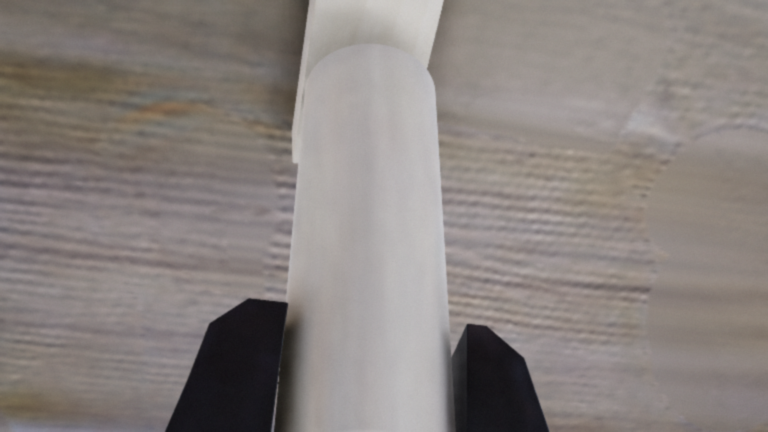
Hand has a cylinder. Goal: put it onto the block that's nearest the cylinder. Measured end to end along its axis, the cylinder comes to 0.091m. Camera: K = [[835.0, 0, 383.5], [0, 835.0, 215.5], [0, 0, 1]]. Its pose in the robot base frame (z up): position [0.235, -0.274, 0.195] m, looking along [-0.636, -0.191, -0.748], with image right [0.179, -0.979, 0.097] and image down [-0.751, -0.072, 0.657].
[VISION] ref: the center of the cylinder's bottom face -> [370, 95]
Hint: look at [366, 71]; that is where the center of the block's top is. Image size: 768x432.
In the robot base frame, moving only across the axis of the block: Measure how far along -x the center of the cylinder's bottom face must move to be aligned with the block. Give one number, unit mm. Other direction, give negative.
+2

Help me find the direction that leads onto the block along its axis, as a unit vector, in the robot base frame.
[0.00, 0.00, -1.00]

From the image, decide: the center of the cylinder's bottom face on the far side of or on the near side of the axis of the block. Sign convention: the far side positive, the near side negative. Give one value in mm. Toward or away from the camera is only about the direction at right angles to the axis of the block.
-3

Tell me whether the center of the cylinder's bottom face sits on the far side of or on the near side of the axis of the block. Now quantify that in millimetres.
near side, 3 mm

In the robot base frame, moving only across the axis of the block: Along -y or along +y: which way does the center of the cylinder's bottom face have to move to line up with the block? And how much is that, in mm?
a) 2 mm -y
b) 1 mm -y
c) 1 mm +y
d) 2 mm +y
b

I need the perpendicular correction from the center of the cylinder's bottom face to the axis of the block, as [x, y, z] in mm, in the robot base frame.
[-2.5, -0.7, 0.0]

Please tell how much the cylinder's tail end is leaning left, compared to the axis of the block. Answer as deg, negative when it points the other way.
+7

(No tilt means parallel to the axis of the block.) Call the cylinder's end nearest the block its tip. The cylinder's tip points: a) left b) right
b

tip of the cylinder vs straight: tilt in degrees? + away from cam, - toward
-8°

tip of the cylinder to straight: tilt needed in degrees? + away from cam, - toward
+8°
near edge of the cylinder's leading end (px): [361, 43]
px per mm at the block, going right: 4.1
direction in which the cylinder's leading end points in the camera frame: [0.00, -0.76, 0.65]
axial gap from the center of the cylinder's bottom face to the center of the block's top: 15 mm
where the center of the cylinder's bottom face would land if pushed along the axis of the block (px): [365, 62]
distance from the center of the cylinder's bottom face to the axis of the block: 3 mm
